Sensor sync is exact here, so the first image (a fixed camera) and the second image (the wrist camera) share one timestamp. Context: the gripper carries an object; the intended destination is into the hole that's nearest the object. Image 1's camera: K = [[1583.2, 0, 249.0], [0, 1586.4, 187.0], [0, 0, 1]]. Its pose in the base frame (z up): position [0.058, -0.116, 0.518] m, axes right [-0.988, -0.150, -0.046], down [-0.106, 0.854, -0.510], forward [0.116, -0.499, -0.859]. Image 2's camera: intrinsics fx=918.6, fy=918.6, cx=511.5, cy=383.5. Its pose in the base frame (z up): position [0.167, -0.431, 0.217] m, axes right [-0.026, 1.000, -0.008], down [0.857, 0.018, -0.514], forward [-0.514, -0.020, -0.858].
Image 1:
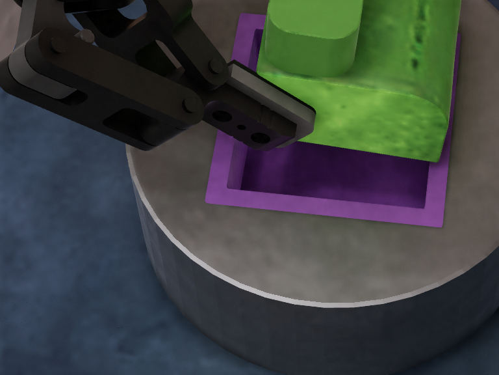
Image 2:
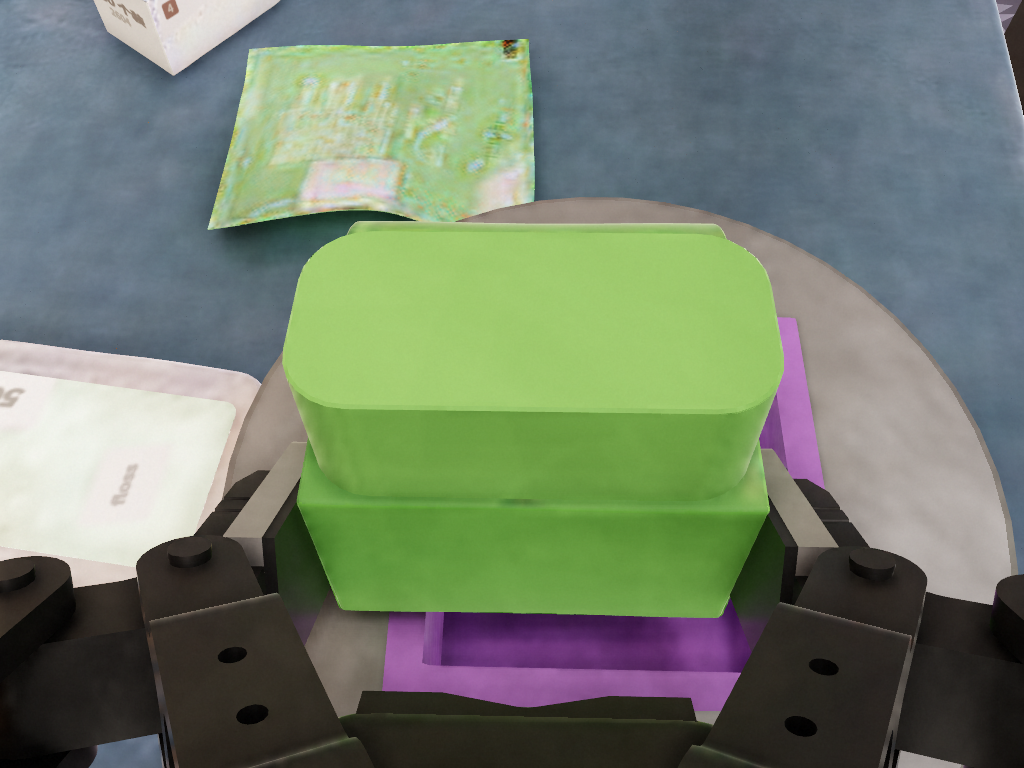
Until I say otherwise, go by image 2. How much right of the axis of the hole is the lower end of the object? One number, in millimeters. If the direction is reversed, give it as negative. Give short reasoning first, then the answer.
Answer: Leading end at [532, 451], hole at [612, 489]
Gap along the axis ≈ 5.0 mm
Pushed straight in, it lands at [532, 463]
Its miss has a component of 82.3 px left
Scale that way ≈ 5.27 px/mm
Offset = 82.3 / 5.27 = 15.6 mm
Answer: -15.6
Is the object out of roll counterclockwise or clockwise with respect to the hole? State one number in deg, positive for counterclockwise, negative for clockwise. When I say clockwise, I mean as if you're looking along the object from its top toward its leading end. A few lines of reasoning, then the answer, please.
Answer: Across its leading end, its midline runs from [363, 448] to [703, 454]
Matched to the hole, that would run from [363, 449] to [703, 453]
So it's rolled about 0°
Answer: 0
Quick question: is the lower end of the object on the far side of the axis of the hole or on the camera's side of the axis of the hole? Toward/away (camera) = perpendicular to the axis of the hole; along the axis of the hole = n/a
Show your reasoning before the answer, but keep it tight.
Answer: Image 2: leading end at [532, 451], hole at [612, 489]
Image 1: leading end at [356, 72], hole at [336, 115]
Let g be the gap along the axis, d the offset away from image 2's camera, and s the offset to the right in image 2
s ≈ -15.6 mm
In image 2 it looks 3.7 mm out along the axis: 0.42 g + 0.9 d + 0.1 s = 3.7
In image 1 it looks 14.8 mm out along the axis: 0.55 g - 0.19 d - 0.81 s = 14.8
Solving: g = 5.1 mm, d = 3.5 mm
Answer: Far side
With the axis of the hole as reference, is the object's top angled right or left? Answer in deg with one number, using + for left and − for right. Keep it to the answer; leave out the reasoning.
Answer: +1
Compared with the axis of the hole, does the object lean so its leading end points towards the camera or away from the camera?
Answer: Towards
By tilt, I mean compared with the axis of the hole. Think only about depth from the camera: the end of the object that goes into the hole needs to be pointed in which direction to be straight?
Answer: Away from the camera
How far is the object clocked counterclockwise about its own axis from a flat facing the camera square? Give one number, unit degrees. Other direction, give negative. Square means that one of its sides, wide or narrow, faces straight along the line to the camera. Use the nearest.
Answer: -1
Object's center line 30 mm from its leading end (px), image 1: [364, 20]
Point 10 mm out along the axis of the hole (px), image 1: [336, 99]
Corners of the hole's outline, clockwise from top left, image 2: [445, 338], [769, 342], [817, 674], [422, 666]
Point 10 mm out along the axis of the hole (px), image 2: [617, 465]
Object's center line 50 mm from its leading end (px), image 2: [533, 268]
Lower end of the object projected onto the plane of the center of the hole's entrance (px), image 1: [355, 80]
